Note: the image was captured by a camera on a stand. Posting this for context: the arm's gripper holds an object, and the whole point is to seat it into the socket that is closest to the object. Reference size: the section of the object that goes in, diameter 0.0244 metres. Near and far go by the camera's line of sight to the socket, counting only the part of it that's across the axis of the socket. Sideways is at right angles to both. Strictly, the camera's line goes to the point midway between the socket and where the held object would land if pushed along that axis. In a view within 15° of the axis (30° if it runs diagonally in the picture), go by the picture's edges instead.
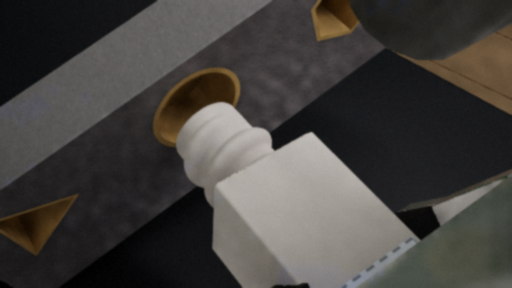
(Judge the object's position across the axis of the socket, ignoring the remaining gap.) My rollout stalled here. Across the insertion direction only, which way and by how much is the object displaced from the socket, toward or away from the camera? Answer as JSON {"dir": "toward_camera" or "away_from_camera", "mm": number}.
{"dir": "toward_camera", "mm": 3.0}

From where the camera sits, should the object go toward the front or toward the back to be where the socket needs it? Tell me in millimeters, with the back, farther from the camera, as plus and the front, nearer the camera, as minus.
+3.0 mm

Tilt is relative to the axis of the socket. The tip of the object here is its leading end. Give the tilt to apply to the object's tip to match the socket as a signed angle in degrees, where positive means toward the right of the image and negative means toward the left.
+2°

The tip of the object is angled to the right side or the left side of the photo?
It is angled to the left side.

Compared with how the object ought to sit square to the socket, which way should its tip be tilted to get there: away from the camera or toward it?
Away from the camera

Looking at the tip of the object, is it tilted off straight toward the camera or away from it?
Toward

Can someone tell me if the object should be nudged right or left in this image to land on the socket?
It should be nudged right.
